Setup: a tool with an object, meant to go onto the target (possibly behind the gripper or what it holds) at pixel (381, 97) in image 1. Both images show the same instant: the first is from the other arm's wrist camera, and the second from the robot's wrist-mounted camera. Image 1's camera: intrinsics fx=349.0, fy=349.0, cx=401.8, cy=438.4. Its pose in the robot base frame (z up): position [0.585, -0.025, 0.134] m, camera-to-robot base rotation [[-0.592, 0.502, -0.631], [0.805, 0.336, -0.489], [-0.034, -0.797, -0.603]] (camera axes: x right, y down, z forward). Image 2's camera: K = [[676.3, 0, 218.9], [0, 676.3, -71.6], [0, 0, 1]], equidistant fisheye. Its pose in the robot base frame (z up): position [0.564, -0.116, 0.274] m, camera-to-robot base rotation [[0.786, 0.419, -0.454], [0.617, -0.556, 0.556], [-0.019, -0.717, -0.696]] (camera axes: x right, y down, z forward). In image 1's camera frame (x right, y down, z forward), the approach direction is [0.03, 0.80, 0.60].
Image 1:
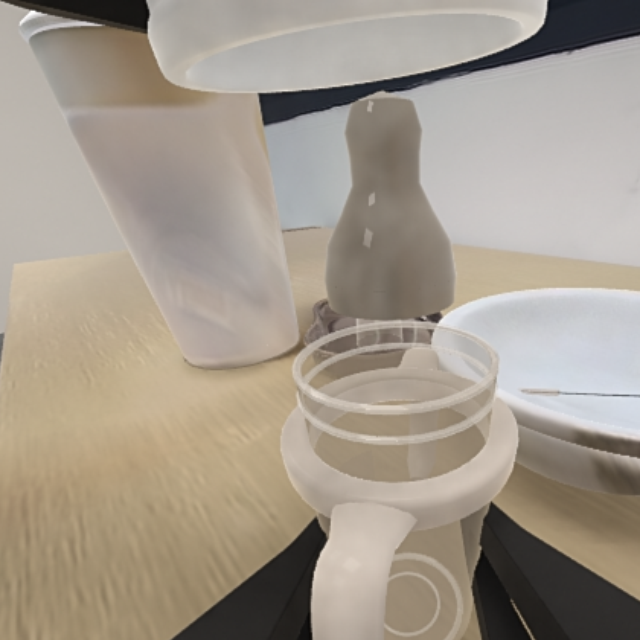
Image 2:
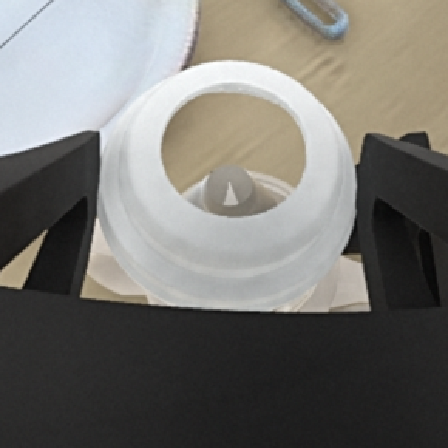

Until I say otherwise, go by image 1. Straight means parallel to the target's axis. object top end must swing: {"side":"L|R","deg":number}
{"side":"R","deg":5}
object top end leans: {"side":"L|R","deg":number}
{"side":"L","deg":5}
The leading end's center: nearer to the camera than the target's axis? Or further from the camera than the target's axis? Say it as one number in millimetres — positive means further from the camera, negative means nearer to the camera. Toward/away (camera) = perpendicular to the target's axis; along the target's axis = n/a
+1
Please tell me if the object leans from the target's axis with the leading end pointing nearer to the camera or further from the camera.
further
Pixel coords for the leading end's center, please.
[355, 64]
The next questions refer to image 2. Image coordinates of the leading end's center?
[226, 192]
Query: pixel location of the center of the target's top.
[229, 183]
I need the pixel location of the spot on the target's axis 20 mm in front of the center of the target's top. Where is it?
[229, 139]
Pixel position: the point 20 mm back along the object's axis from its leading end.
[233, 155]
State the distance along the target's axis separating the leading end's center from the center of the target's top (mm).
4 mm
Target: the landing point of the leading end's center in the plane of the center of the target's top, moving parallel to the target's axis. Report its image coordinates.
[226, 199]
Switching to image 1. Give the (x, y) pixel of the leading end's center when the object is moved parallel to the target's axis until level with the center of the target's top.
[358, 99]
